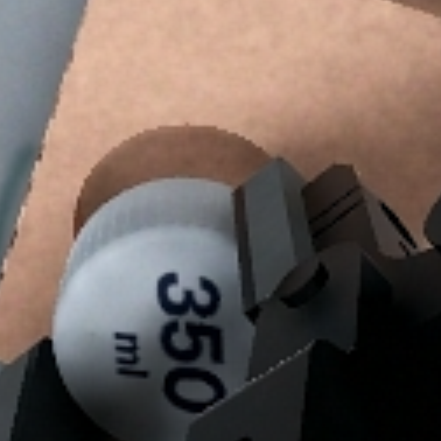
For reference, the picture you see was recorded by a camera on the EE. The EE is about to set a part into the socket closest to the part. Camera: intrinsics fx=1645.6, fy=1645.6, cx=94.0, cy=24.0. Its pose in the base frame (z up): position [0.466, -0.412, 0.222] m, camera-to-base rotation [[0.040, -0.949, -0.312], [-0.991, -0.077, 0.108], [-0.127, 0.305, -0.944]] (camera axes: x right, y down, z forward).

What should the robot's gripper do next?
Shift the part 4.2 mm farther from the camera. Then guide it straight in.

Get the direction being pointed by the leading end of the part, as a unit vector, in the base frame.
[-0.01, 0.03, -1.00]

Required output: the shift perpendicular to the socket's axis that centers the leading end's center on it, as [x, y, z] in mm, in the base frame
[-4.1, 1.0, 0.0]

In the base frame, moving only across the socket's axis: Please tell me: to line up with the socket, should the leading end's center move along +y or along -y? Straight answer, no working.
+y

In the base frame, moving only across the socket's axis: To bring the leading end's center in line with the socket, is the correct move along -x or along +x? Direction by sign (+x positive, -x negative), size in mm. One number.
-4.1
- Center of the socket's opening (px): [190, 234]
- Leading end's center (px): [186, 289]
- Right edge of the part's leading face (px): [307, 309]
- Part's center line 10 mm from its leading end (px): [181, 328]
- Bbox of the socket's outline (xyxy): [73, 124, 308, 339]
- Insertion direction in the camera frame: [0.13, -0.31, 0.94]
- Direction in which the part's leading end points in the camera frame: [0.10, -0.30, 0.95]
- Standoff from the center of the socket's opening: 24.3 mm
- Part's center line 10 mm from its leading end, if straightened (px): [179, 329]
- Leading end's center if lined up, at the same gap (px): [175, 318]
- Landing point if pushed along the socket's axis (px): [199, 207]
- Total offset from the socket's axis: 4.2 mm
